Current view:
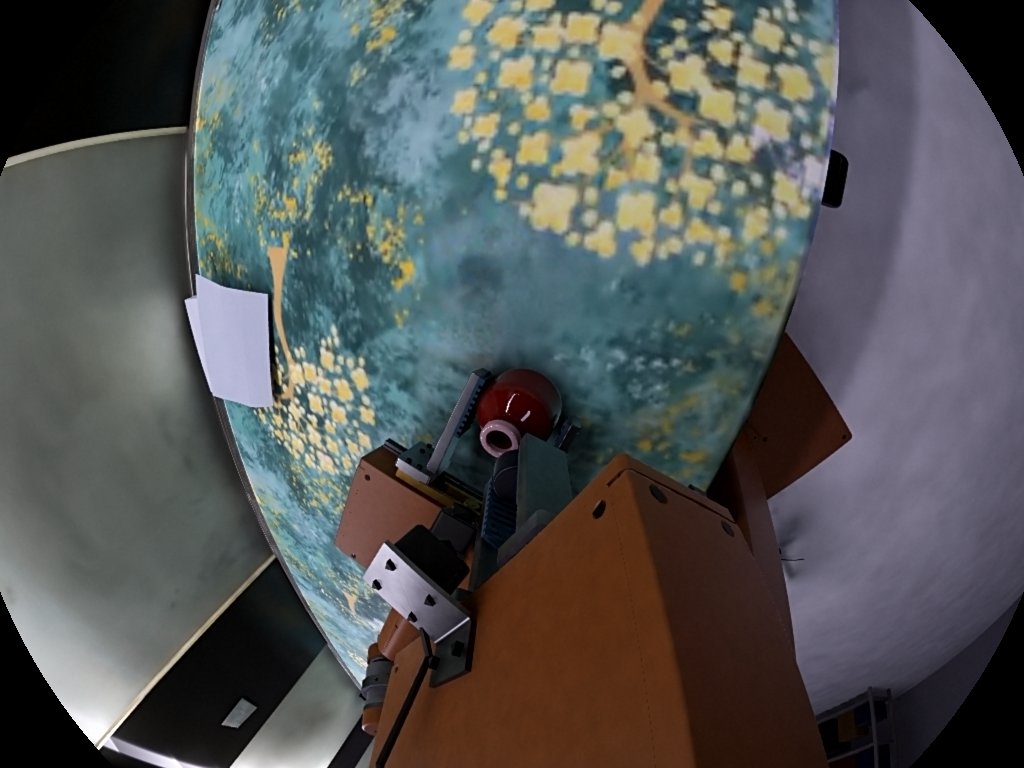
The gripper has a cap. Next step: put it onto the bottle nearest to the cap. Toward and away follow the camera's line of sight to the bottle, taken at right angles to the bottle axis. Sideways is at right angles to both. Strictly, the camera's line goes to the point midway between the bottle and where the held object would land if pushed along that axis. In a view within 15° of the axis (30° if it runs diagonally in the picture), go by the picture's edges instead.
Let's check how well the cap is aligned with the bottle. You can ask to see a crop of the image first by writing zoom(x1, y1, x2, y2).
zoom(420, 370, 580, 530)
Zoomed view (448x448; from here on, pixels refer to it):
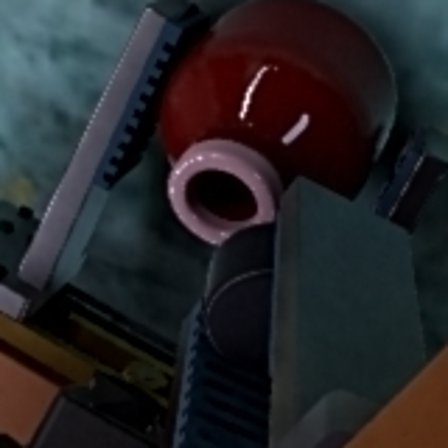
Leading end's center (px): (279, 276)
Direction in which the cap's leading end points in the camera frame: [0.08, -0.45, 0.89]
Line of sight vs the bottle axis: 40.8°
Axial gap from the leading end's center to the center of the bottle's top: 7.5 mm
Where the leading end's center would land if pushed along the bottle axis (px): (291, 253)

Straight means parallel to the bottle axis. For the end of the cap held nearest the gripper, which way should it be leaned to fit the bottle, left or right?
left

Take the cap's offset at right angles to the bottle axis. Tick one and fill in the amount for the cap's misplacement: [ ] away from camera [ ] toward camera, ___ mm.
Away from camera, 1.7 mm

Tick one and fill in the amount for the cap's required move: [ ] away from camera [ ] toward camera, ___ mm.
Toward camera, 1.7 mm

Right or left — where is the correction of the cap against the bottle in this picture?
Left

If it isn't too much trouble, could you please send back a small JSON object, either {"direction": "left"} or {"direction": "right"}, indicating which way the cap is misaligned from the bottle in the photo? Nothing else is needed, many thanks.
{"direction": "right"}
